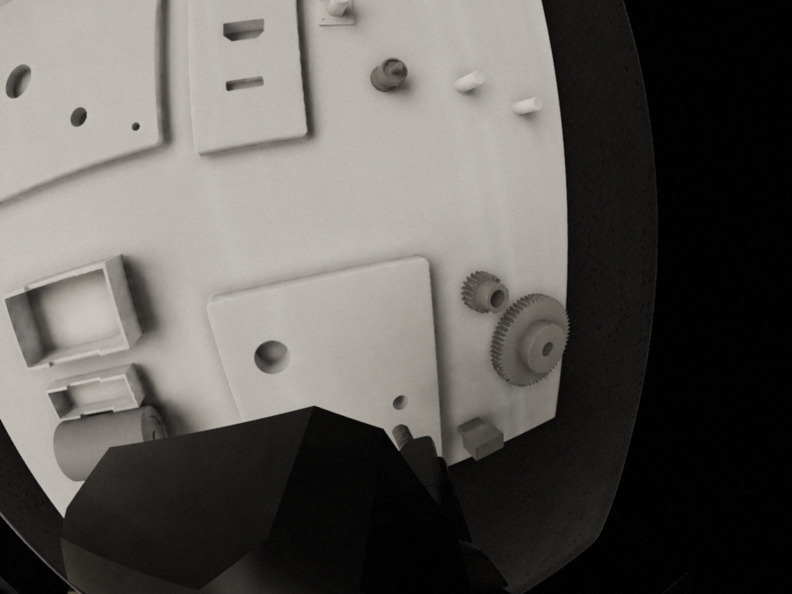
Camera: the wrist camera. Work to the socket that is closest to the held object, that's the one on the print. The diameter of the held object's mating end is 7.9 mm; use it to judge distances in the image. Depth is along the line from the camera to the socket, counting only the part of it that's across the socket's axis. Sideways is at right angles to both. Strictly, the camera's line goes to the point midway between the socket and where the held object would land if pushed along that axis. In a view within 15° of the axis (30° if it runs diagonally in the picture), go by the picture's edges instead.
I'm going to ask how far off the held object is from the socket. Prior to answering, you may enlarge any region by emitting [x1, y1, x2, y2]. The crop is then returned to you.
[330, 370, 430, 470]
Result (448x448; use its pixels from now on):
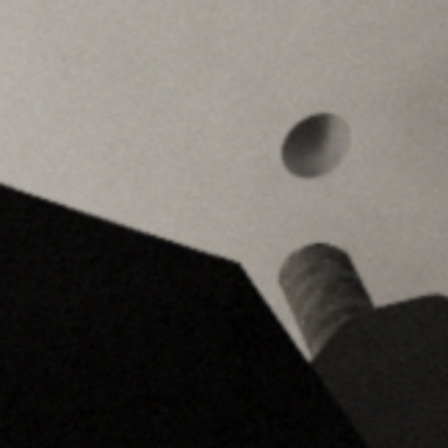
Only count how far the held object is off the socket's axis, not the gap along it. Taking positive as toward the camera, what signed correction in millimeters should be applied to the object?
-6 mm
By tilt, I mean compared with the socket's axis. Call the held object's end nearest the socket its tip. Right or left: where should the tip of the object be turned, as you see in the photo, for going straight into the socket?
left
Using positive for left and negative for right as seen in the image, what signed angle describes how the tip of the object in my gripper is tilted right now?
-6°
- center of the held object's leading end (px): (314,270)
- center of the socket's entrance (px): (317,146)
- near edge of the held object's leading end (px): (297,247)
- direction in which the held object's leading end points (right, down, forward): [-0.27, -0.29, 0.92]
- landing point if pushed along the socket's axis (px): (235,152)
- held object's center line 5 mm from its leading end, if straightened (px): (332,297)
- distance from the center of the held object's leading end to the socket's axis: 11 mm
